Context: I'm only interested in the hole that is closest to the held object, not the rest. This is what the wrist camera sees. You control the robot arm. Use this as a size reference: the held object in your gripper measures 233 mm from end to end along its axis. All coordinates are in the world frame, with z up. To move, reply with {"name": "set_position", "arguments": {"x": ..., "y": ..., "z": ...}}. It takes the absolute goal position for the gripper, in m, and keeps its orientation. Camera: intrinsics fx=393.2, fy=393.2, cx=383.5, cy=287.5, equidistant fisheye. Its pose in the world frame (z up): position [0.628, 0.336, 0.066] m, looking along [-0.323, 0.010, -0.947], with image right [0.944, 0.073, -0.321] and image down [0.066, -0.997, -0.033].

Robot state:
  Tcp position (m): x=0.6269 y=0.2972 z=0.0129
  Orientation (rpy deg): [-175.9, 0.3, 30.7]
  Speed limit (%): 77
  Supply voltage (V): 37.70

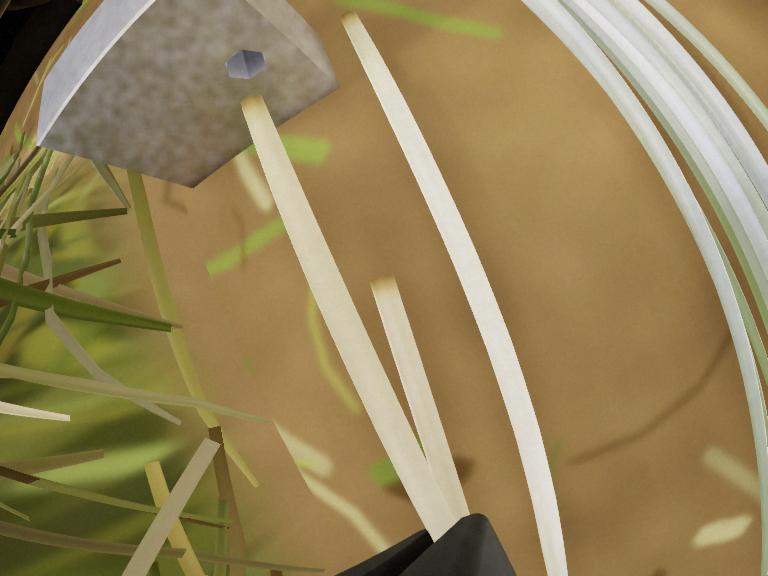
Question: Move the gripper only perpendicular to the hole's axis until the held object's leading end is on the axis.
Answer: {"name": "set_position", "arguments": {"x": 0.6267, "y": 0.2971, "z": 0.0108}}
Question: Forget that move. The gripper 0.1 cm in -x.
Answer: {"name": "set_position", "arguments": {"x": 0.6259, "y": 0.2972, "z": 0.0129}}
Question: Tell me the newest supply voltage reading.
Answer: 37.70 V
